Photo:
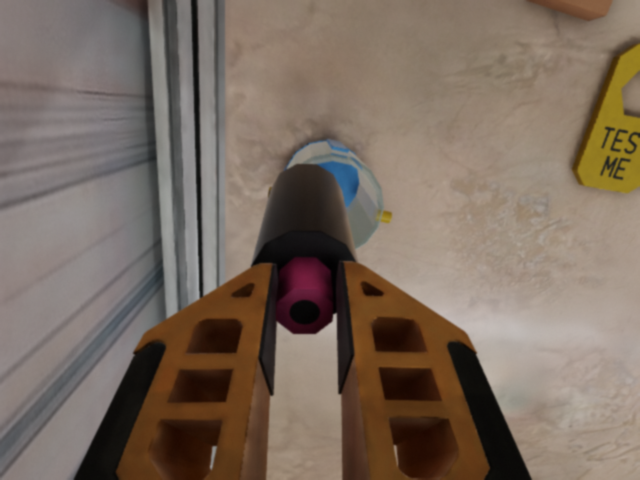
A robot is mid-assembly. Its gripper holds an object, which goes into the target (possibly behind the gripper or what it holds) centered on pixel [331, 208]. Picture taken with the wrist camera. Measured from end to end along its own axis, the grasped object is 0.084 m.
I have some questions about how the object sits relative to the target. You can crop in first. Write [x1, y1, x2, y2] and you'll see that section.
[160, 40, 470, 350]
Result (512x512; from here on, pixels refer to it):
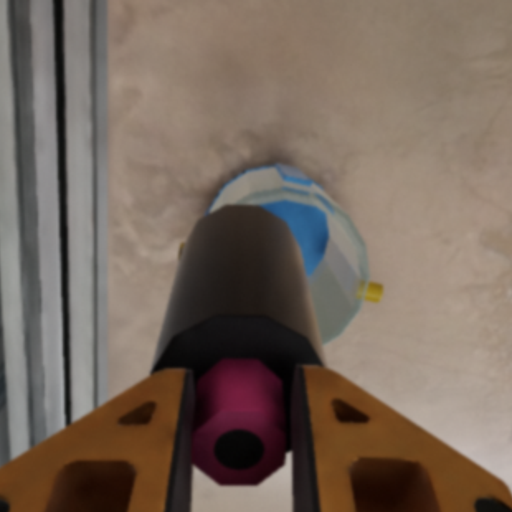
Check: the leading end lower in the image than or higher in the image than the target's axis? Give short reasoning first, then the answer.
Leading end at [241, 261], target at [283, 279]
Gap along the axis ≈ 9.6 mm
Pushed straight in, it lands at [241, 254]
Its miss has a component of 25.2 px up in the image
Scale that way ≈ 3.35 px/mm
Offset = 25.2 / 3.35 = 7.5 mm
Final answer: Higher
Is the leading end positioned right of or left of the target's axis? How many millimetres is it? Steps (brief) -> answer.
Leading end at [241, 261], target at [283, 279]
Gap along the axis ≈ 9.6 mm
Pushed straight in, it lands at [241, 254]
Its miss has a component of 41.4 px left
Scale that way ≈ 3.42 px/mm
Offset = 41.4 / 3.42 = 12.1 mm
Final answer: 12.1 mm left
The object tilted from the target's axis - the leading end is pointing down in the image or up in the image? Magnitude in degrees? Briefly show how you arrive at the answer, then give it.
Leading end at [241, 261]
50 mm back along its center line: [240, 347]
If it were straight, that would be at [241, 315]
The difference has a component of 32.9 px down in the image
At about 4.64 px/mm, that's 32.9 / 4.64 = 7.1 mm
Its back end leans asin(7.1 / 50) = 8° that way, so its leading end points up in the image
Final answer: 8 degrees up
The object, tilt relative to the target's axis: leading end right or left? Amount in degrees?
0 degrees
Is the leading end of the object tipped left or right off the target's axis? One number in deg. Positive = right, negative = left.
0
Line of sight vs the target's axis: 15 degrees
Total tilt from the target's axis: 8 degrees
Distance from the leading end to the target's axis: 14.3 mm
